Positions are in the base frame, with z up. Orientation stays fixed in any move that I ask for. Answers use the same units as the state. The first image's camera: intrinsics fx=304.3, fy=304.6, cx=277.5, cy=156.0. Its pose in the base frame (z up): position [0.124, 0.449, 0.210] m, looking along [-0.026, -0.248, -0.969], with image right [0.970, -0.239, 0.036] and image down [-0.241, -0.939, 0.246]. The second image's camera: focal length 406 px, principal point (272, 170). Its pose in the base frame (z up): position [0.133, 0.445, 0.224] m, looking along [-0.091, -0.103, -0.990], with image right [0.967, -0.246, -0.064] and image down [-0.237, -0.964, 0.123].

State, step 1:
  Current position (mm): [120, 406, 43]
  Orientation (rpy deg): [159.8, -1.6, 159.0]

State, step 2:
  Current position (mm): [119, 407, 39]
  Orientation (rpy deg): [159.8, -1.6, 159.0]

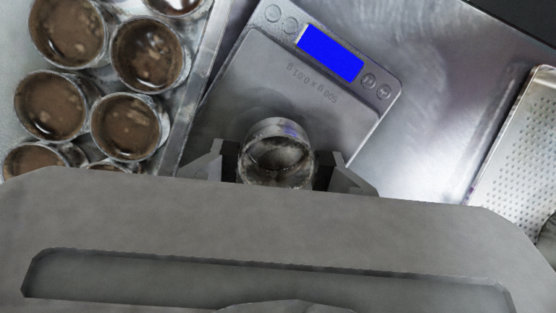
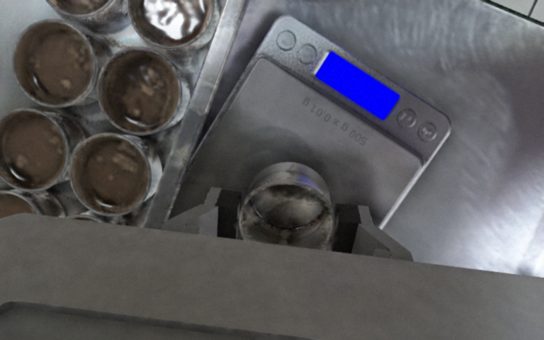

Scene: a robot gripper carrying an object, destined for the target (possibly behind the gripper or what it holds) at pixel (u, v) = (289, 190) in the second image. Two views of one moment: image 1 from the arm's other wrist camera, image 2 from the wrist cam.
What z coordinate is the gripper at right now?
39
